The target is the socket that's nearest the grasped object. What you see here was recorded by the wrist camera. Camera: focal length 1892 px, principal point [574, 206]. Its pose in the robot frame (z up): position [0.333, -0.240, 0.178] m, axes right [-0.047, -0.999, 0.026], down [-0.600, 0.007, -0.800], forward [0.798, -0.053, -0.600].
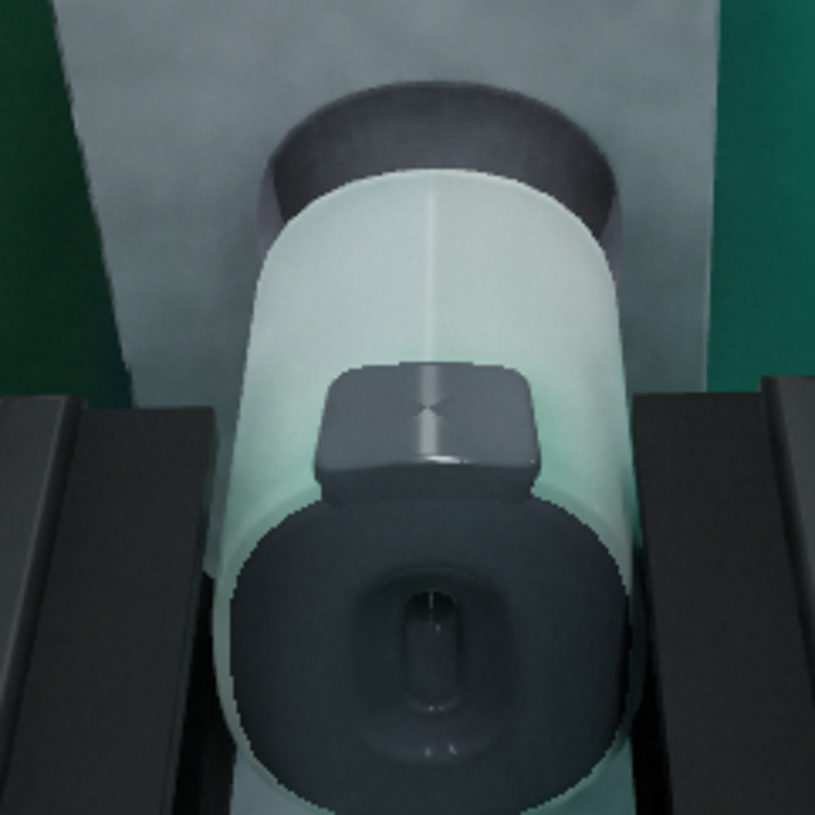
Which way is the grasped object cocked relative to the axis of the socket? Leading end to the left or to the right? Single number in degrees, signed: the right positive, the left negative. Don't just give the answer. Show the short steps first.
Leading end at [437, 343]
30 mm back along its center line: [432, 607]
If it were straight, that would be at [423, 657]
The difference has a component of 7.1 px to the right
At about 16.11 px/mm, that's 7.1 / 16.11 = 0.4 mm
Its tail end leans asin(0.4 / 30) = 1° that way, so its leading end points to the left
So: -1
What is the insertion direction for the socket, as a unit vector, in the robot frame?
[1.00, -0.02, 0.00]
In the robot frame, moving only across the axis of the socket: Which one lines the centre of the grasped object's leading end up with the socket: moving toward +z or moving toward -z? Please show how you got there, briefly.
Move to the right ≈ -0.1 mm, along [-0.02, -1.00, -0.05]
Move further from the camera ≈ -3.9 mm, along [0.00, 0.05, -1.00]
z: -0.1 × -0.05 + -3.9 × -1.0 = 3.9 mm
So: +z
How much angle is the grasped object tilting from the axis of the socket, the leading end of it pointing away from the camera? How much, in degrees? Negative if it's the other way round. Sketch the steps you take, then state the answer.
Leading end at [437, 343]
30 mm back along its center line: [432, 607]
If it were straight, that would be at [423, 657]
The difference has a component of 46.7 px nearer to the camera
At about 10.68 px/mm, that's 46.7 / 10.68 = 4.4 mm
Its tail end leans asin(4.4 / 30) = 8° that way, so its leading end points further from the camera
So: +8
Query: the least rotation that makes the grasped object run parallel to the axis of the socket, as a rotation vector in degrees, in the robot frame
[0, -8, -1]
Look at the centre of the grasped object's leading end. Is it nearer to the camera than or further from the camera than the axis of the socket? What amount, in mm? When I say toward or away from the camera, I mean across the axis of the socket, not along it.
Further, 3.9 mm
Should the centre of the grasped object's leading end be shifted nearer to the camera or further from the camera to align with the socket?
Nearer
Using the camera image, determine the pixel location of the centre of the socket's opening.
[441, 247]
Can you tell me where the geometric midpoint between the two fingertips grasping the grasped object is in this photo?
[430, 538]
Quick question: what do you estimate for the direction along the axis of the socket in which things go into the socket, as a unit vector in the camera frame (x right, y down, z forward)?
[-0.03, -0.60, 0.80]
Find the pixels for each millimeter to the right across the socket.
13.0
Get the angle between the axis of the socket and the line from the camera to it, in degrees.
38 degrees
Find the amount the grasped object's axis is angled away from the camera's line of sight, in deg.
33 degrees
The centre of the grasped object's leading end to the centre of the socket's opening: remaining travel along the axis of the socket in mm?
6.7 mm
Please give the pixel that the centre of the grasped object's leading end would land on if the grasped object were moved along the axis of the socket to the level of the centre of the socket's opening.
[440, 287]
